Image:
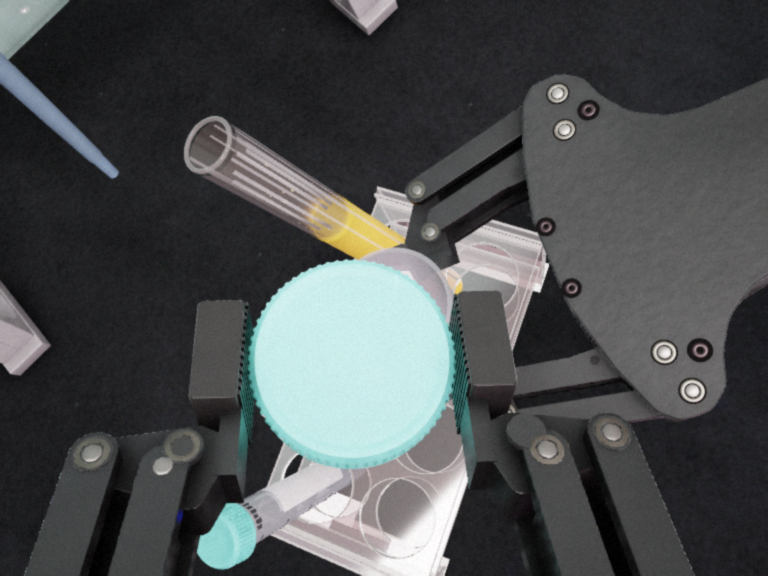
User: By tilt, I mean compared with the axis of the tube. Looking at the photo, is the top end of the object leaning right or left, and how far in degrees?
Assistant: Right, 14°
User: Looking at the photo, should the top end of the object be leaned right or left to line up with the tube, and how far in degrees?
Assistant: Left, 14°
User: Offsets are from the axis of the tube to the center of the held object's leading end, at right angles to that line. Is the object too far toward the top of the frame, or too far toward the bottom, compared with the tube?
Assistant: Too far toward the bottom
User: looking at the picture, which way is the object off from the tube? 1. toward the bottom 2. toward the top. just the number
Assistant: 1
